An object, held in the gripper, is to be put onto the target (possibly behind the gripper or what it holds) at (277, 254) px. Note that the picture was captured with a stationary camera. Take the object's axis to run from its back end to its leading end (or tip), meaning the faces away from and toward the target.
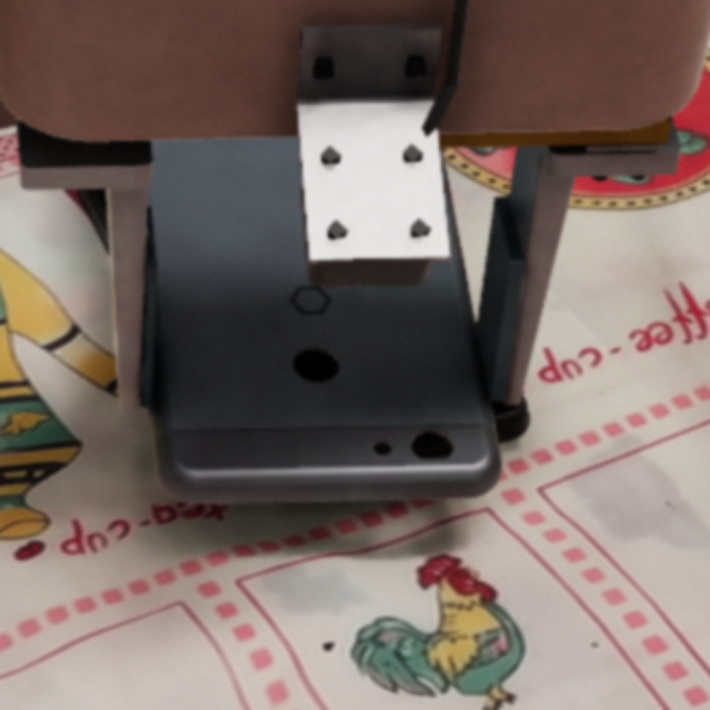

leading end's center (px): (296, 248)
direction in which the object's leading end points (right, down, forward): [0.00, 0.69, 0.73]
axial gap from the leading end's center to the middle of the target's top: 22.6 mm
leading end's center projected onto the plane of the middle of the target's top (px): (295, 322)
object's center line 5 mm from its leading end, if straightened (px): (296, 232)
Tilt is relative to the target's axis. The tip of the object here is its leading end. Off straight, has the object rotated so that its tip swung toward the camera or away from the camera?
Away from the camera
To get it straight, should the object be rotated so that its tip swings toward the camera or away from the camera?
Toward the camera
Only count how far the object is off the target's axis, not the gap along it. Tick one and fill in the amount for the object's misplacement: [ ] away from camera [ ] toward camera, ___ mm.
Toward camera, 25.7 mm
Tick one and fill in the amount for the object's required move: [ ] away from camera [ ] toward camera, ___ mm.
Away from camera, 25.7 mm
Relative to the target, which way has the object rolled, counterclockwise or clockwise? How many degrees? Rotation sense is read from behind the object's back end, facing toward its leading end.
14° clockwise
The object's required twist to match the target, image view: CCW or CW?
CCW
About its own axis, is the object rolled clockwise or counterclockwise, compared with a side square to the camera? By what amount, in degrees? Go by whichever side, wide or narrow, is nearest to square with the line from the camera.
11° counterclockwise
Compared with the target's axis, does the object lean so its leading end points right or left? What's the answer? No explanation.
left
